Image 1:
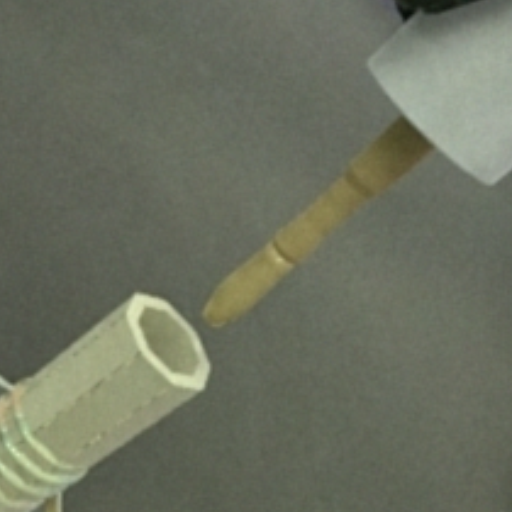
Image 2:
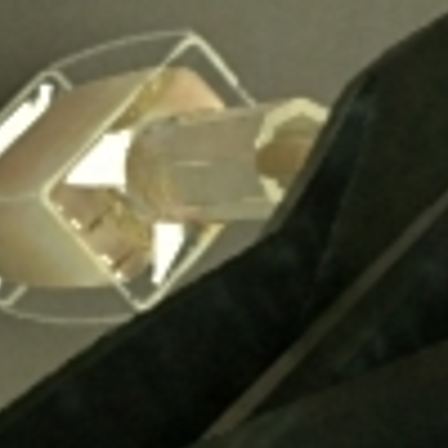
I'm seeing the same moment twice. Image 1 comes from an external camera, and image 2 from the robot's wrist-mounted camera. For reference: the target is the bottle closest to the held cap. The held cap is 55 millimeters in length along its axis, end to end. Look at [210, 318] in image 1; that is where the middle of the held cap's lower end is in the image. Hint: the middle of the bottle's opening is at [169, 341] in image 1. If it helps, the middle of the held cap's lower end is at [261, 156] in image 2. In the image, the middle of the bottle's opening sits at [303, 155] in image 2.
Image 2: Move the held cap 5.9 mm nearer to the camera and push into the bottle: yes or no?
No. That move goes the wrong way. Swing the held cap's tail end 5° toward the top of the picture and 3° further from the camera, pivoting on its leading end. Move the held cap 5.9 mm further from the camera. Then slide it straight in.
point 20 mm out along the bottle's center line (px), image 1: [335, 216]
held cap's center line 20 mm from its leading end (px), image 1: [365, 179]
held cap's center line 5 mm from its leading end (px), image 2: [287, 158]
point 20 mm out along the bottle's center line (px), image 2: [426, 142]
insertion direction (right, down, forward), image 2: [-0.59, 0.11, 0.80]
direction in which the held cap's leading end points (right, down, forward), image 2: [-0.55, 0.02, 0.84]
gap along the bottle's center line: 2.0 mm
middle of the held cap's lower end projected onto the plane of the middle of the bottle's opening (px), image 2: [250, 157]
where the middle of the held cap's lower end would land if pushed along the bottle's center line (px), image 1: [195, 329]

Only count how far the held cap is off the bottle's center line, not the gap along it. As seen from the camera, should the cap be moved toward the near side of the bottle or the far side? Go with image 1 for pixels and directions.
near

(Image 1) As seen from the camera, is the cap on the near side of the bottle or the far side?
far
